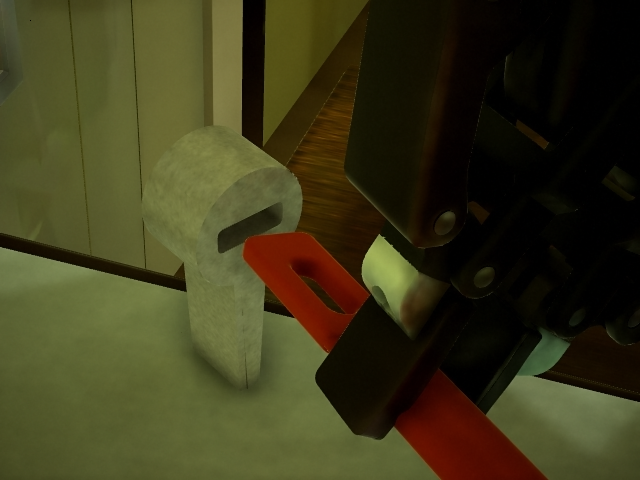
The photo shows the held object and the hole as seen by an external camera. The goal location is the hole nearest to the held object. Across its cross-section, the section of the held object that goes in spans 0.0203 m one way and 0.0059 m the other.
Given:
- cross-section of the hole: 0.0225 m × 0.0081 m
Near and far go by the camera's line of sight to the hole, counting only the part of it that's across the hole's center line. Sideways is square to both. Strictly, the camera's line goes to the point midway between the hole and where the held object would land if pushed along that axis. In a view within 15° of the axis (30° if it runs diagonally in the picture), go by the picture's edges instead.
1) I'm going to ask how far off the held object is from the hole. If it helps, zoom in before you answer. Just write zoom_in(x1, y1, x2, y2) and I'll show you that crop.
zoom_in(180, 120, 480, 420)
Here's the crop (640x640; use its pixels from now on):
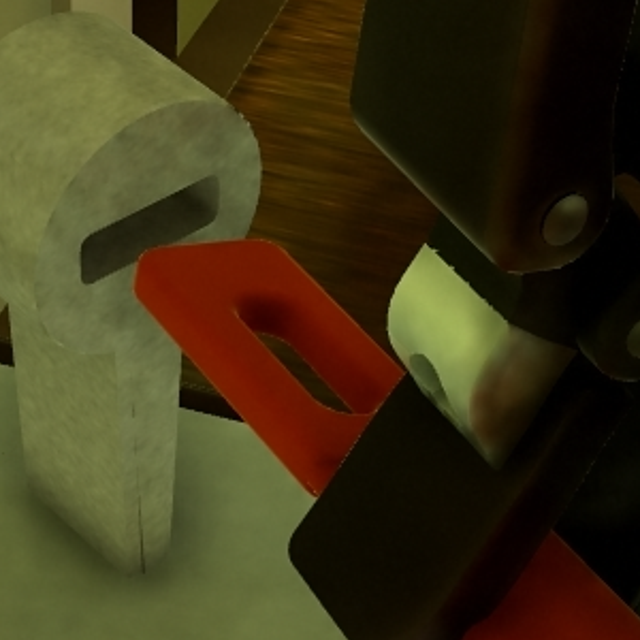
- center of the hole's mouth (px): (150, 229)
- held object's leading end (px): (197, 259)
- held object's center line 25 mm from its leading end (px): (295, 362)
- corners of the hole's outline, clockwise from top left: (79, 239), (219, 170), (218, 220), (80, 289)
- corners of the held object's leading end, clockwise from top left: (134, 244), (266, 232), (257, 273), (126, 287)
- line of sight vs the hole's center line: 52.3°
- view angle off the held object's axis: 41.2°
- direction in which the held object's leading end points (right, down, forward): [-0.48, -0.48, 0.74]
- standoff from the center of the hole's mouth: 13.8 mm
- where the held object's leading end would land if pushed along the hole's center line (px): (127, 204)
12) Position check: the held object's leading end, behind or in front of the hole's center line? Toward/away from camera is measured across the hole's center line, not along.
in front
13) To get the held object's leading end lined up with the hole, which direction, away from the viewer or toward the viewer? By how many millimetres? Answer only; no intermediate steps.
away, 6.9 mm
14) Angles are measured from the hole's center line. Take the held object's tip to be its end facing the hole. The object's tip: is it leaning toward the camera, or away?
away
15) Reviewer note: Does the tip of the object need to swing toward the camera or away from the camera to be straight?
The tip needs to swing 12.5° toward the camera.
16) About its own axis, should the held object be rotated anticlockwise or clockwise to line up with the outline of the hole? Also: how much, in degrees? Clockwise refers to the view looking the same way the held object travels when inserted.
anticlockwise, 13.8°
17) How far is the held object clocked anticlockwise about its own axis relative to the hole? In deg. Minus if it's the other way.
-13.8
